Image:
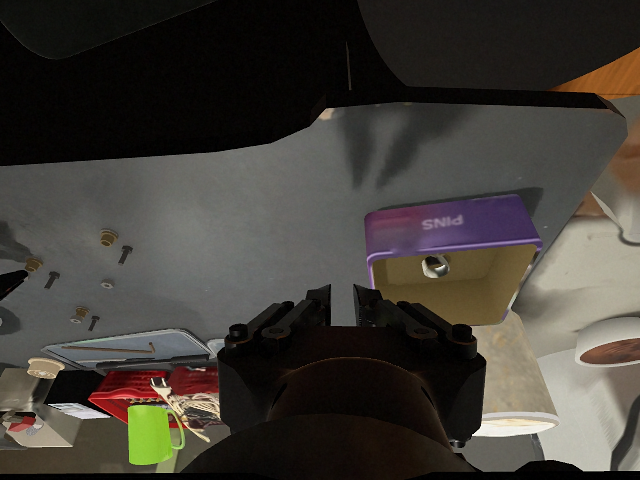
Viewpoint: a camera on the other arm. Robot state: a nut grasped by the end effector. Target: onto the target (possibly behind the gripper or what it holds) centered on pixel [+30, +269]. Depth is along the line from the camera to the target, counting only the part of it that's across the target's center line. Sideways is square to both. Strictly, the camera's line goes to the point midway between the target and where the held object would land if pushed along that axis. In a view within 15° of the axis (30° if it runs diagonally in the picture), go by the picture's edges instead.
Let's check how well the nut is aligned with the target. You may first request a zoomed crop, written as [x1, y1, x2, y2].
[0, 220, 100, 320]
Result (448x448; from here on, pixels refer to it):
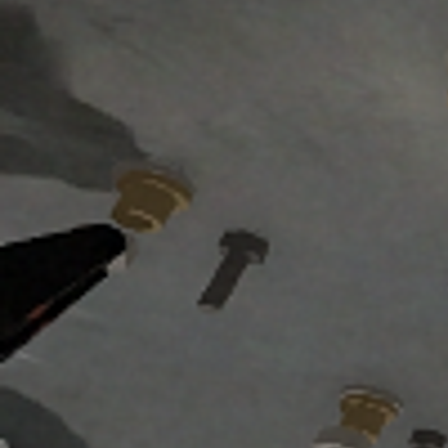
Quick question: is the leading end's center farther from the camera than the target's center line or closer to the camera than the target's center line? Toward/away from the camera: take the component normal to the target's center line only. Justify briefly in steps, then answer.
Leading end at (106, 238), target at (135, 221)
Gap along the axis ≈ 2.8 mm
Pushed straight on, it lands at (113, 228)
Its miss has a component of 15.0 px farther from the camera
Scale that way ≈ 2.08 px/mm
Offset = 15.0 / 2.08 = 7.2 mm
Answer: Farther
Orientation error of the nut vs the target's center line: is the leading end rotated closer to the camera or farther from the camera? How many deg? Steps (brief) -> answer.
If it were straight, the nut would be seen about 65° from end-on
It's seen about 61° from end-on
Its rear end leans 65 - 61 = 4° closer to the camera, so its leading end points farther from the camera
Answer: 4° farther
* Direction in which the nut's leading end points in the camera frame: [-0.05, -0.75, 0.66]
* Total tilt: 4°
